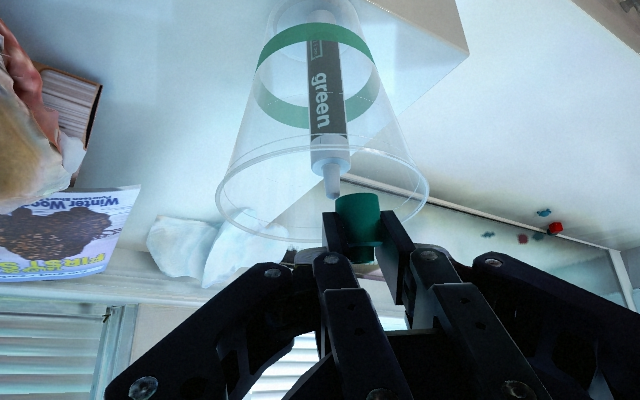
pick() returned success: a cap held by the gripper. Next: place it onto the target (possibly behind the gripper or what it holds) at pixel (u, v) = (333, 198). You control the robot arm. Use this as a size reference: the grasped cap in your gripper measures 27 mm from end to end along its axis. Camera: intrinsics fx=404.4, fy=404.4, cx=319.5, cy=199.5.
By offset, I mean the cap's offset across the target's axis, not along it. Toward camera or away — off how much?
2.0 mm toward the camera.
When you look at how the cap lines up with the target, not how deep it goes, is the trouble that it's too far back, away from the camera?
No
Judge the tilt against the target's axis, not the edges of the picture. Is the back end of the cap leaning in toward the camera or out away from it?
away
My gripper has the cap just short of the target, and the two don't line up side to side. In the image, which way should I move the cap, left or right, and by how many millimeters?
Left, 9.8 mm
